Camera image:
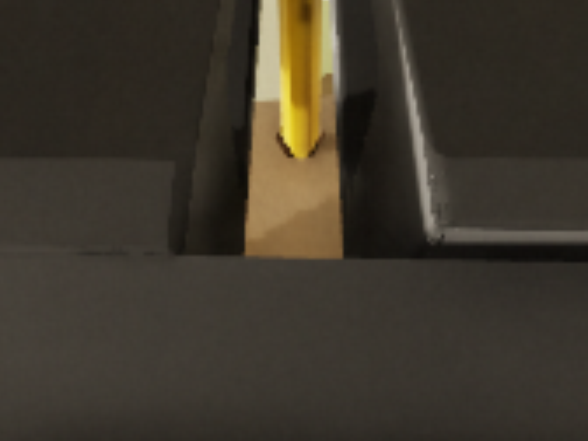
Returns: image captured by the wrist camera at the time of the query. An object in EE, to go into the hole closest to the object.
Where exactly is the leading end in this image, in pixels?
(301, 153)
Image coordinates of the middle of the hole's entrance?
(300, 136)
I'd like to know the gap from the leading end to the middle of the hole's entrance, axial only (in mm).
0.9
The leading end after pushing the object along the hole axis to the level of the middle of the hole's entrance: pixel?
(301, 155)
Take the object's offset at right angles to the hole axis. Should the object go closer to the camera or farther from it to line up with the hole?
Farther
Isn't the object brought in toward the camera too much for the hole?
Yes
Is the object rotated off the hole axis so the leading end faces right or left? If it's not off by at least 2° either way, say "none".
Left
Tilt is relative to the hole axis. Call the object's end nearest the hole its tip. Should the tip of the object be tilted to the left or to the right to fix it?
The tip should be tilted to the right.
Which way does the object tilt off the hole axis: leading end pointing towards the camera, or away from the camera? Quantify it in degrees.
1° away
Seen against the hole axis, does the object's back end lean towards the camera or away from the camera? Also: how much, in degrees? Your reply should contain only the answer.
1° towards
